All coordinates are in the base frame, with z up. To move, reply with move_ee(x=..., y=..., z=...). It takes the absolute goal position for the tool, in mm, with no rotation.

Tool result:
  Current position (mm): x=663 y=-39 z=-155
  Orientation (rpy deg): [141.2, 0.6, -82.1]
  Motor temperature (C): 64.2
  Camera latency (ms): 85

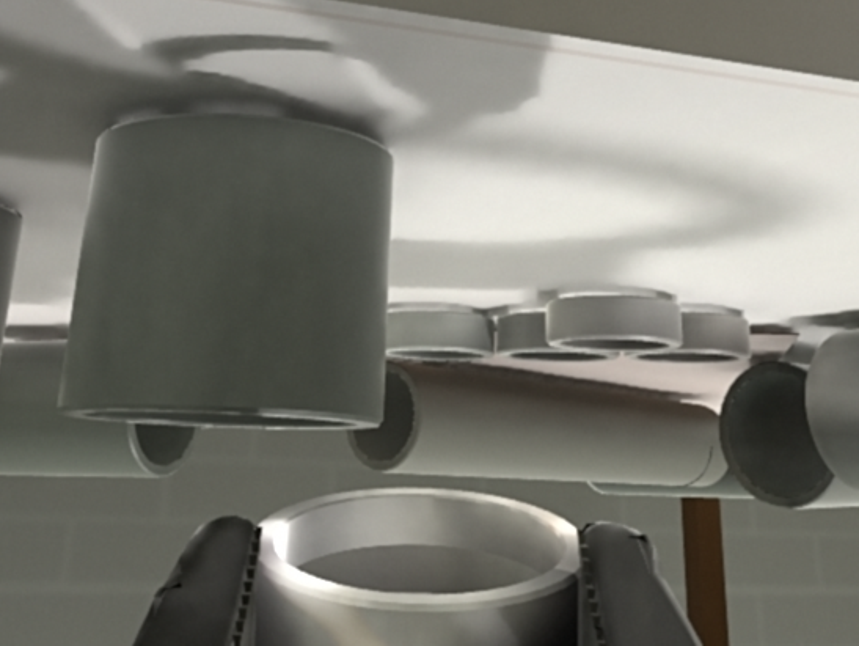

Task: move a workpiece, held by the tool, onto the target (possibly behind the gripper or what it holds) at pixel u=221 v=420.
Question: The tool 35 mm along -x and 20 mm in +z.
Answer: move_ee(x=628, y=-39, z=-135)
